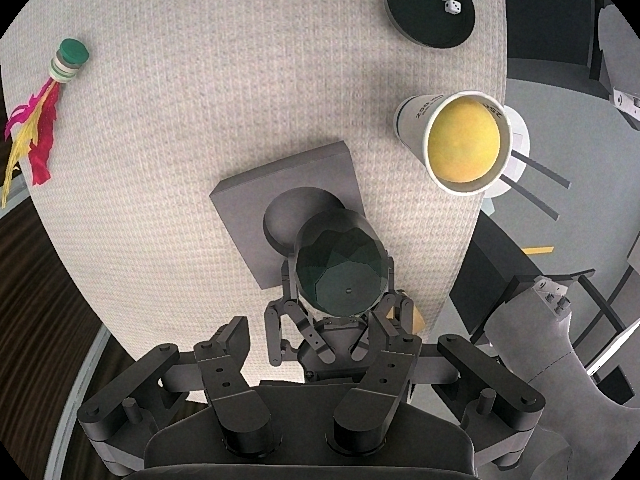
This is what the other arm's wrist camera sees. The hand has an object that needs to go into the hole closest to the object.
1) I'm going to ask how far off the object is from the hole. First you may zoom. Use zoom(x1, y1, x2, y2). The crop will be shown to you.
zoom(170, 120, 410, 360)
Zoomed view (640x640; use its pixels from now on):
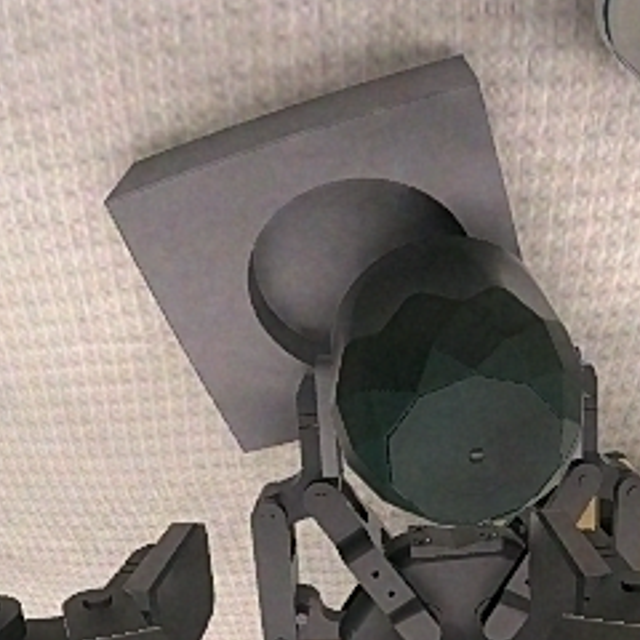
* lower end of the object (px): x=444, y=343
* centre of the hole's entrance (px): x=363, y=285
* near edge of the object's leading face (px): x=436, y=235
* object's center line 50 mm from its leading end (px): x=466, y=422
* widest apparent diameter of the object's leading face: 223 px
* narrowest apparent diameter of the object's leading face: 200 px
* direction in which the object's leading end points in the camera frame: [-0.06, -0.40, 0.92]
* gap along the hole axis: 9.6 mm
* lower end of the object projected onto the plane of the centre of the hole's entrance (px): x=442, y=327
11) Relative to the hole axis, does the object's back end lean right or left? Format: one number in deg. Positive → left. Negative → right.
-1
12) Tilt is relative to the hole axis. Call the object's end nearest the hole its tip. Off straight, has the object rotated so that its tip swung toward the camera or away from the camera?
Away from the camera
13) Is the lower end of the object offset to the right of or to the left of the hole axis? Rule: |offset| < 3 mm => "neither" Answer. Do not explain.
right
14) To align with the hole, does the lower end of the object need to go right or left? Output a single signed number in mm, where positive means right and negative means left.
-25.2
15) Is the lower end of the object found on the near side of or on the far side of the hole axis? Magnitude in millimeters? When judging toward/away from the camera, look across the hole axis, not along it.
far side, 20.2 mm
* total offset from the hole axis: 32.3 mm
